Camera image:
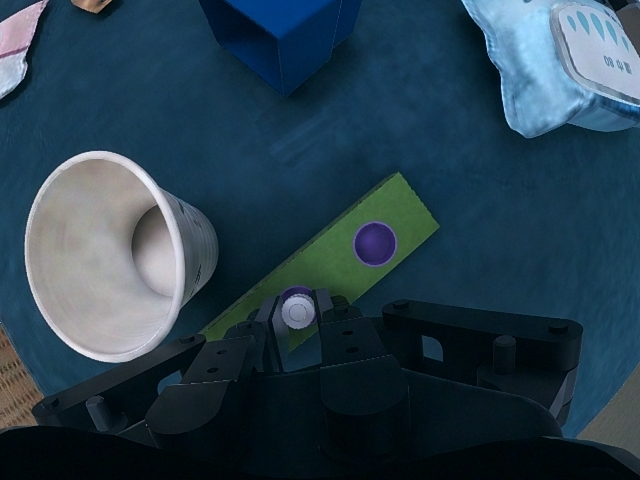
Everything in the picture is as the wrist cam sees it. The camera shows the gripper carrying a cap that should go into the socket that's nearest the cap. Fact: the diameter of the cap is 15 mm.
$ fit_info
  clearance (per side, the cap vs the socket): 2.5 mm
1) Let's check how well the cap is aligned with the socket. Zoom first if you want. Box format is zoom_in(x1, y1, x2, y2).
zoom_in(240, 260, 340, 360)
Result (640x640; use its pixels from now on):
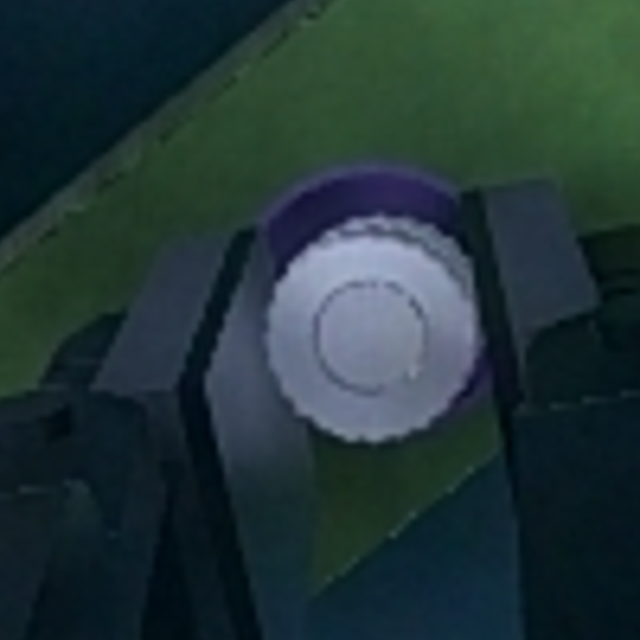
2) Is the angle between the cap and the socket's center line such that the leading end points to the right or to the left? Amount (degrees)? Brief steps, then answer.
Leading end at (386, 314)
10 mm back along its center line: (377, 326)
If it were straight, that would be at (386, 353)
The difference has a component of 9.0 px to the left
At about 14.44 px/mm, that's 9.0 / 14.44 = 0.6 mm
Its tail end leans asin(0.6 / 10) = 3° that way, so its leading end points to the right
So: right, 3°
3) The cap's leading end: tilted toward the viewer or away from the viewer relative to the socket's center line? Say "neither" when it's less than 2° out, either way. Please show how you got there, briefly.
If it were straight, the cap would be seen about 16° from end-on
It's seen about 6° from end-on
Its tail end leans 16 - 6 = 10° toward the viewer, so its leading end points away from the viewer
So: away
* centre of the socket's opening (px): (374, 304)
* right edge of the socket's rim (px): (509, 304)
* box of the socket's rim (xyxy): [240, 173, 509, 431]
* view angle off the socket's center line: 15°
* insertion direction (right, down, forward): [-0.06, -0.05, 1.00]
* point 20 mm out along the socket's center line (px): (374, 385)
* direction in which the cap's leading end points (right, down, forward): [0.00, 0.14, 0.99]
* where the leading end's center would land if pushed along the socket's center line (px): (386, 307)
